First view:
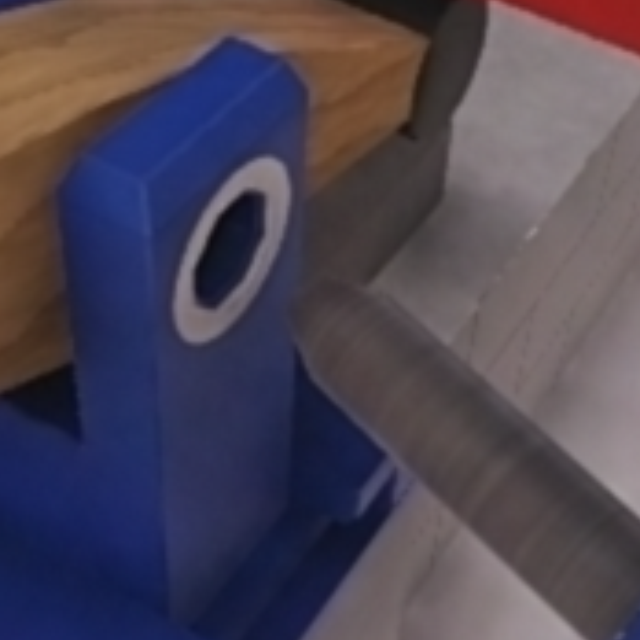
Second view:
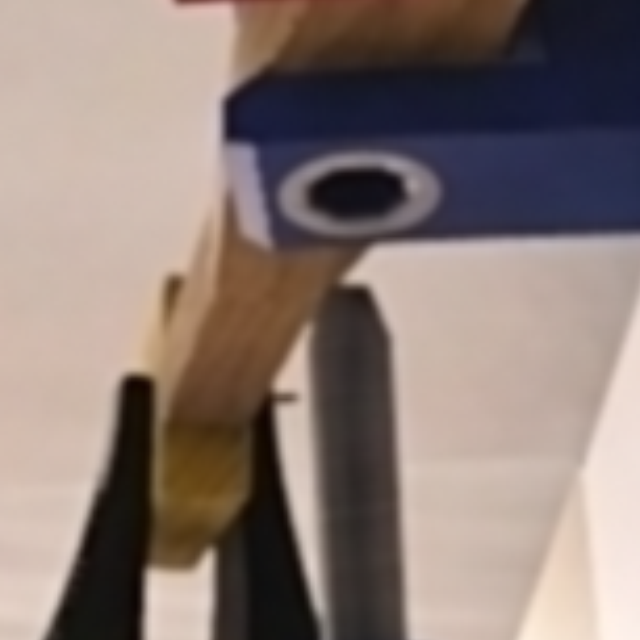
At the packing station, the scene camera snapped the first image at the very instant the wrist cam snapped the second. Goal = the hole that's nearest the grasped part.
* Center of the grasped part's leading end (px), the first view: (308, 298)
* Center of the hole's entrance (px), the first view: (233, 250)
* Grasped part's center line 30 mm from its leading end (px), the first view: (613, 579)
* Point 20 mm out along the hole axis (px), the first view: (470, 364)
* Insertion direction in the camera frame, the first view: [-0.88, -0.42, 0.23]
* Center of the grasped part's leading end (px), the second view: (346, 285)
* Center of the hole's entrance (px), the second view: (359, 195)
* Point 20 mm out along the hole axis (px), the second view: (372, 394)
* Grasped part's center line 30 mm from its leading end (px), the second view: (363, 611)
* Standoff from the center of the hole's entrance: 8.0 mm
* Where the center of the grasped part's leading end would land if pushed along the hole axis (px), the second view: (341, 210)
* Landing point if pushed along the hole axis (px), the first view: (214, 252)
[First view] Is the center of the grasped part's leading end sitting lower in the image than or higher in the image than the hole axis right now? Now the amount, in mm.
Lower, 0.8 mm
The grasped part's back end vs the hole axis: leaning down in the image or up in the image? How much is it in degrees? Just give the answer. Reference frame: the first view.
Down, 14.3°
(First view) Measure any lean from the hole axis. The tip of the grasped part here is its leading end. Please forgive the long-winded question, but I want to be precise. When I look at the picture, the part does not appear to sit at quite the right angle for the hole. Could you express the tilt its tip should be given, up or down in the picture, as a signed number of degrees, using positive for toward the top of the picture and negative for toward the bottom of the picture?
-14.3°
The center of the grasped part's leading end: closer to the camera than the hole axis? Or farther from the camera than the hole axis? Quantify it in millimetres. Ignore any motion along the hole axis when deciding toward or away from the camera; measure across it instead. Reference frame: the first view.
Closer, 3.0 mm
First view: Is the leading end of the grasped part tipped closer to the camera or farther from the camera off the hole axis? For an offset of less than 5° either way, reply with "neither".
Farther
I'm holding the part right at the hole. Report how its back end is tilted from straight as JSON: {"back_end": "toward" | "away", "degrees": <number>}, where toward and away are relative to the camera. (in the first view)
{"back_end": "toward", "degrees": 13.2}
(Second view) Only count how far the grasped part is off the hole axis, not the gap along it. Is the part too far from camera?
Yes
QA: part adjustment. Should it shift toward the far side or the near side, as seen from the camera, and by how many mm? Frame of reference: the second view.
Near side, 2.5 mm
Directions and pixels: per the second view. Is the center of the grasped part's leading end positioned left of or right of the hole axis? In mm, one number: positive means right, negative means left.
-1.7
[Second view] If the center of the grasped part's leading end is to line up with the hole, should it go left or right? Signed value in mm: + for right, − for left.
1.7
